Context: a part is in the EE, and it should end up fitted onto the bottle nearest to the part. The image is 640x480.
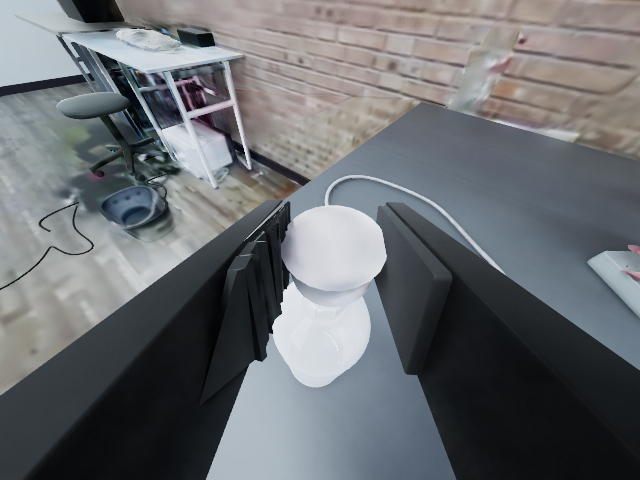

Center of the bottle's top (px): [326, 287]
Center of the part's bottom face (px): [331, 267]
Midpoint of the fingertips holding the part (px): [332, 236]
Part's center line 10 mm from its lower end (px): [332, 252]
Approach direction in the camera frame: [-0.04, 0.62, 0.78]
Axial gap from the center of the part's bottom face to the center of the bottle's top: 29.5 mm
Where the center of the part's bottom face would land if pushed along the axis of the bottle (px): [326, 297]
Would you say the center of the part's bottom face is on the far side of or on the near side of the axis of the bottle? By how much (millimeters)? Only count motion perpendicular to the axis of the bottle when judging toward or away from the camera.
5.4 mm to the near side
